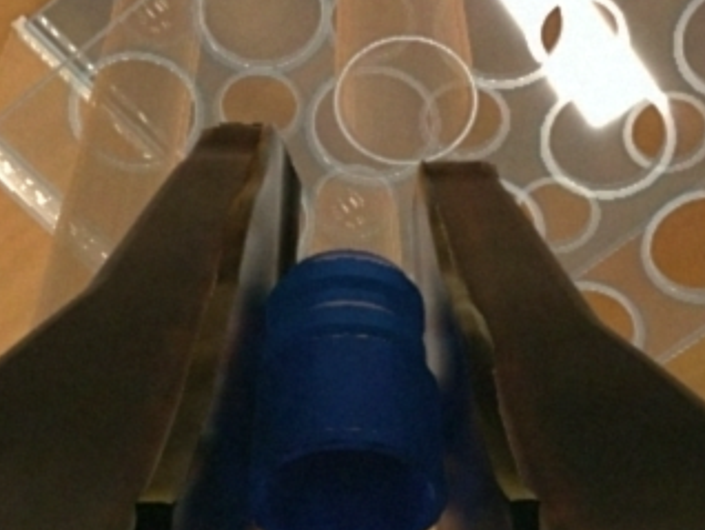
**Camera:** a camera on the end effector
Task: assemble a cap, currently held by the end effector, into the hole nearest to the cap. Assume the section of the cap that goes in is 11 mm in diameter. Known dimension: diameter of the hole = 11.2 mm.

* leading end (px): [345, 292]
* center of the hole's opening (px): [405, 100]
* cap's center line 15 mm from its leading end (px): [345, 478]
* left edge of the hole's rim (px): [337, 101]
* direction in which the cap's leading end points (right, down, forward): [0.00, -0.64, 0.77]

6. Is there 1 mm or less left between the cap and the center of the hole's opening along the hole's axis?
no
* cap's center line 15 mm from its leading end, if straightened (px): [343, 427]
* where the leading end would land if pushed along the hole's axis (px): [348, 102]

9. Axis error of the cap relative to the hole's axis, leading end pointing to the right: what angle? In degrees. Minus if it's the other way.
0

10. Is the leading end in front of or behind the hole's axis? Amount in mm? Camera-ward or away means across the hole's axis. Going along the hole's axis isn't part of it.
behind, 0.1 mm

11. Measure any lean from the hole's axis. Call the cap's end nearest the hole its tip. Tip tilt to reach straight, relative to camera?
17° away from the camera.
